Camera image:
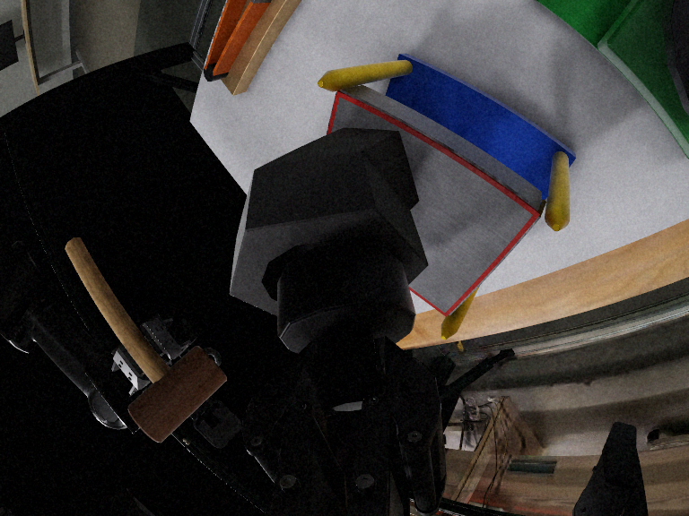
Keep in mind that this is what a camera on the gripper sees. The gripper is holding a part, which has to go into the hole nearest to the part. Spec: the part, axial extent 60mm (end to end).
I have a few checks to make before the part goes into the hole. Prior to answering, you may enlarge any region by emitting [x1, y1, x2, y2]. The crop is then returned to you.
[200, 160, 520, 480]
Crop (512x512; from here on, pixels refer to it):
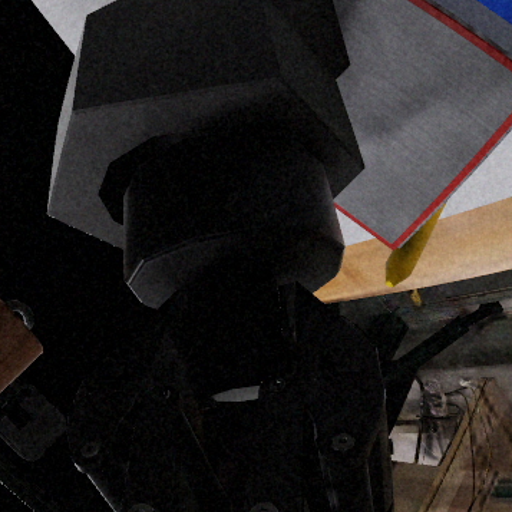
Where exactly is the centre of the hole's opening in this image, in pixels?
[202, 194]
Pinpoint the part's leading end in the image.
[225, 190]
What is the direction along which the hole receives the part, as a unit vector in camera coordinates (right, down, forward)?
[-0.11, -0.79, 0.60]
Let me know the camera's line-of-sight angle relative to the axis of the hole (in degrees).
57
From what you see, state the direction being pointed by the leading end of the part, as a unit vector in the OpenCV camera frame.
[-0.12, -0.79, 0.60]
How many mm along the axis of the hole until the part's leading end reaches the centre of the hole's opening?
2.2 mm
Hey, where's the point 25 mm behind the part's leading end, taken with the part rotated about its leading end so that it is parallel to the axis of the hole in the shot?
[234, 267]
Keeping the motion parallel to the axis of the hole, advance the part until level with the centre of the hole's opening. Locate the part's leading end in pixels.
[224, 184]
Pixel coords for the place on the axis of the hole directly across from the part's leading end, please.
[202, 200]
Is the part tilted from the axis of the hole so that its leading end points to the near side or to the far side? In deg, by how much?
0°
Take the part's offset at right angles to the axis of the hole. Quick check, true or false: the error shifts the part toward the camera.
True
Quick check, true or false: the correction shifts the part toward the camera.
False
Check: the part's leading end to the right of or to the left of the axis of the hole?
right
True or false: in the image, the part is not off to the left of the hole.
True
